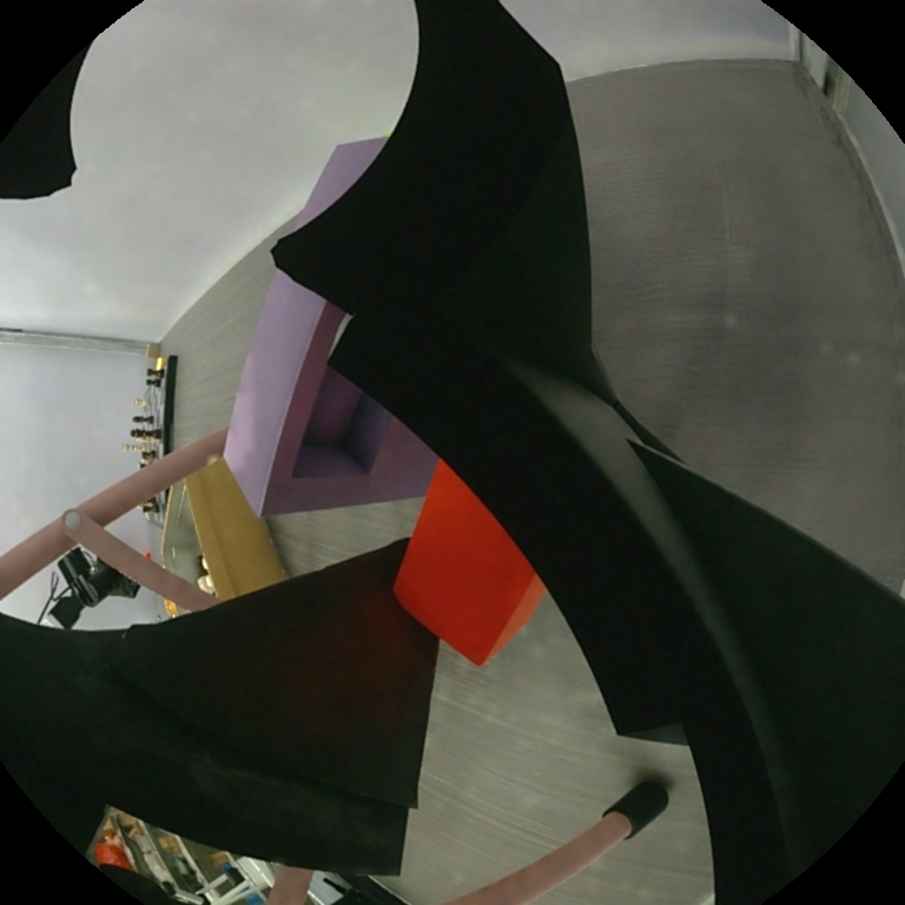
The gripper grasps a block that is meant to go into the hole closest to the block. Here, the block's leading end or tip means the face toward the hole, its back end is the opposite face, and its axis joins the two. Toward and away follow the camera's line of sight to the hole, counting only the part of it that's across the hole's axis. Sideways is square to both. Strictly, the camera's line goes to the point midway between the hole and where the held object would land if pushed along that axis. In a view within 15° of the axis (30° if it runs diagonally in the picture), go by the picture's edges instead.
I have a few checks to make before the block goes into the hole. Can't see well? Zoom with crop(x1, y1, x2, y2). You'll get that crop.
crop(160, 190, 680, 710)
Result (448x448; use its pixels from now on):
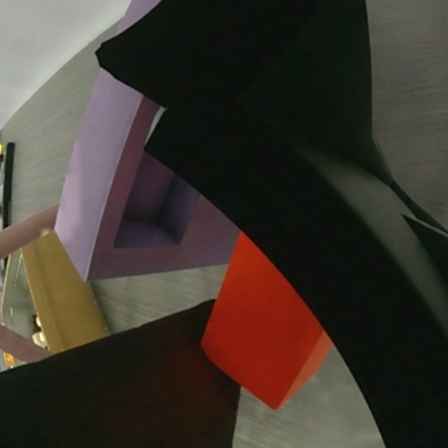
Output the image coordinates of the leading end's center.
[255, 263]
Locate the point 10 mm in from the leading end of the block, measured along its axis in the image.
[286, 282]
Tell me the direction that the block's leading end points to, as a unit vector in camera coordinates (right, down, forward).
[-0.76, -0.43, 0.49]
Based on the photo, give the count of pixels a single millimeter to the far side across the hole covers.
2.6
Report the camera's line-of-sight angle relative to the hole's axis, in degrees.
43
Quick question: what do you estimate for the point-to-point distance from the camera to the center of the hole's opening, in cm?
9.1 cm
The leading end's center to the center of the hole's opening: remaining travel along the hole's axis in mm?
30 mm
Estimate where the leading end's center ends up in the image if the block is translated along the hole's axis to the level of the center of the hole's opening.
[186, 207]
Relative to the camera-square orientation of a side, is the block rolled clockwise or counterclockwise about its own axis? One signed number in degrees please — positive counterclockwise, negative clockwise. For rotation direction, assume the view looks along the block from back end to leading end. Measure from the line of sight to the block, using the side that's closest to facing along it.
24
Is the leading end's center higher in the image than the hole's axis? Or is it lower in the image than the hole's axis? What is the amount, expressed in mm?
7 mm lower
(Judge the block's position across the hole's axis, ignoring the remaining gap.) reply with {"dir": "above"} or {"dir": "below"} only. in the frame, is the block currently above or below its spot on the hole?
{"dir": "below"}
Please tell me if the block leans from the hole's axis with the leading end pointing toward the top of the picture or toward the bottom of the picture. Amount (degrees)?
6° down
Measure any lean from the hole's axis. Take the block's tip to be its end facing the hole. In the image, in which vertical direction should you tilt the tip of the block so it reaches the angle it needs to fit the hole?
Up
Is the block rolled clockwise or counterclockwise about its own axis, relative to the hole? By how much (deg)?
1° counterclockwise
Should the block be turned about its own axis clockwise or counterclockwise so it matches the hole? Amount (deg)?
1° clockwise
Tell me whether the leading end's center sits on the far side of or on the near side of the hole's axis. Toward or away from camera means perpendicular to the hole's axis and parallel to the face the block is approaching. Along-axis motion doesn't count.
Far side
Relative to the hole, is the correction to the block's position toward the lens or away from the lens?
Toward the lens
